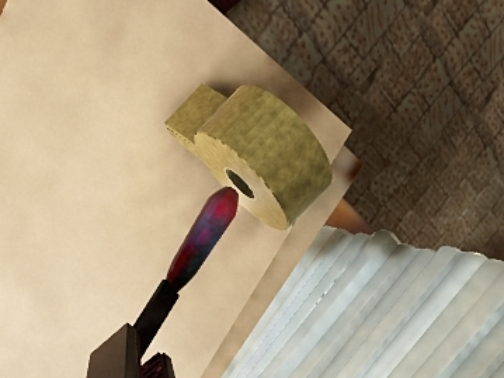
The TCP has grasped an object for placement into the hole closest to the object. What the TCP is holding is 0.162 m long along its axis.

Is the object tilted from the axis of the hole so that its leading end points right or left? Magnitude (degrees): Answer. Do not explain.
Left, 10 degrees
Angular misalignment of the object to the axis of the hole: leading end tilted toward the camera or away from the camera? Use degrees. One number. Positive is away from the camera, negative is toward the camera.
+24
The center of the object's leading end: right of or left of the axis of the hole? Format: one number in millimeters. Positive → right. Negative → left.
0
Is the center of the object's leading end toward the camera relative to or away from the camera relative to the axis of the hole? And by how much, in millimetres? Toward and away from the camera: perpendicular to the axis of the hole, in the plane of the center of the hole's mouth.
Hard to tell from this view: somewhere between 10 mm toward and 3 mm away. A closer look or another angle would help.
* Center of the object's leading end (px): (230, 193)
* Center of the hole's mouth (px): (239, 184)
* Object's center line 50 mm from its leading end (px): (183, 269)
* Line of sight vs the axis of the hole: 76 degrees
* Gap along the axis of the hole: 7 mm
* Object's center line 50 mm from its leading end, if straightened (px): (161, 264)
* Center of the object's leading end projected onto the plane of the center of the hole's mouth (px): (239, 183)
